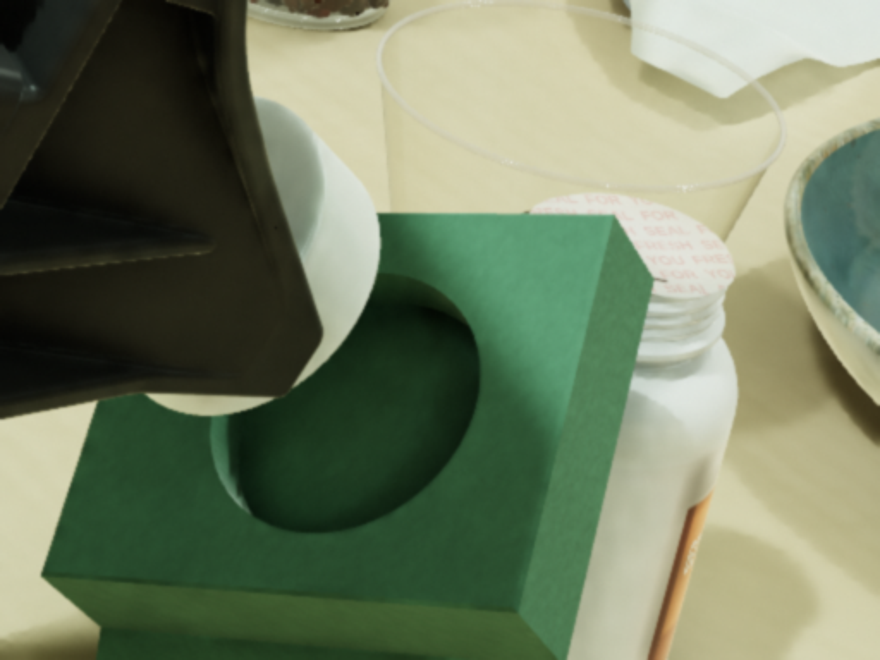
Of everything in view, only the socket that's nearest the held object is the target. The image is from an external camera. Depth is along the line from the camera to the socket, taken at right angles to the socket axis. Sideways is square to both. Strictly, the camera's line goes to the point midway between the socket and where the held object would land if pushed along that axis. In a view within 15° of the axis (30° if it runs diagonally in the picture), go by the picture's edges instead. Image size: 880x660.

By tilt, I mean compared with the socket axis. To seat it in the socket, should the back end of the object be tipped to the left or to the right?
right
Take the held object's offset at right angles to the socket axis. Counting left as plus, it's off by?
-1 mm
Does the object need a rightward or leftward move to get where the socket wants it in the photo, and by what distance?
Leftward, 1 mm
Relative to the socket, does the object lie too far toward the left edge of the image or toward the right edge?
It lies too far toward the right edge.
